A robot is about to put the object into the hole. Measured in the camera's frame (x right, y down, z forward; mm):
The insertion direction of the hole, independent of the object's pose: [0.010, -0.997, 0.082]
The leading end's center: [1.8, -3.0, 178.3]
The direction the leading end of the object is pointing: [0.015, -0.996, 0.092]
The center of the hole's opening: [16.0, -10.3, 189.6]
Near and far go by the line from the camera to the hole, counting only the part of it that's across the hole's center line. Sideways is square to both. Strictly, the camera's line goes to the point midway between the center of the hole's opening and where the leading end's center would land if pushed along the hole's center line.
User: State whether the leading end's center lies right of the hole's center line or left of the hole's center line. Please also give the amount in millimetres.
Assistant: 13.5 mm left
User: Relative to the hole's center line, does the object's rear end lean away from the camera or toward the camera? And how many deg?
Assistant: 1° toward
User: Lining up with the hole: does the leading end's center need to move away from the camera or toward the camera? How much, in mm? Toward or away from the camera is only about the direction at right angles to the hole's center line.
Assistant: 11.3 mm away
